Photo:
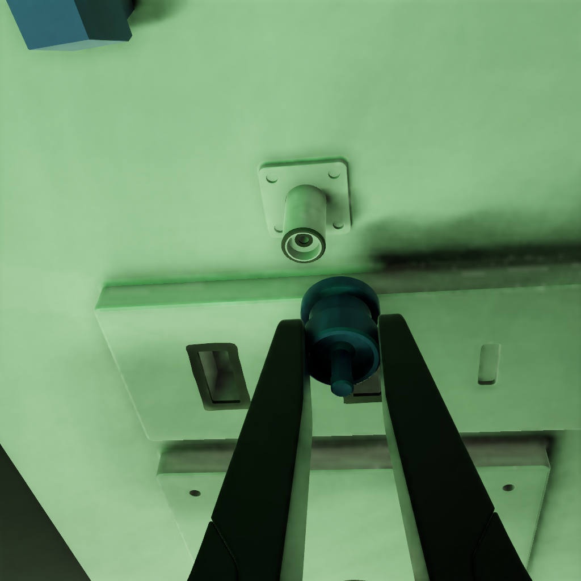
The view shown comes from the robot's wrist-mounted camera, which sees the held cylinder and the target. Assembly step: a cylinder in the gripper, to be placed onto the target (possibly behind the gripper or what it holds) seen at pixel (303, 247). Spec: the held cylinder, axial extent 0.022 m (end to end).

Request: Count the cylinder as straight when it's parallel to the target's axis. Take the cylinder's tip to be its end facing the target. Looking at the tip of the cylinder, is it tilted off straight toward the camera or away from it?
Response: Away

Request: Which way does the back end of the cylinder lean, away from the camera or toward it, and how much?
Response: Toward the camera, 5.9 degrees.

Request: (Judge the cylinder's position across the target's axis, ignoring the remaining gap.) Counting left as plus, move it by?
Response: 7 mm

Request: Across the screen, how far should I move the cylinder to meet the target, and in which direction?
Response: 7 mm to the left

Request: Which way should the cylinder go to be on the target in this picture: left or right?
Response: left

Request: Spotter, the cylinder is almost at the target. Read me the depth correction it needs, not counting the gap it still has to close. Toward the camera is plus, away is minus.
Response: +8 mm

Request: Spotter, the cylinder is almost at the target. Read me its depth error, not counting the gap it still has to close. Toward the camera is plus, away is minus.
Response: -8 mm

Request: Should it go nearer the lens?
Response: Yes
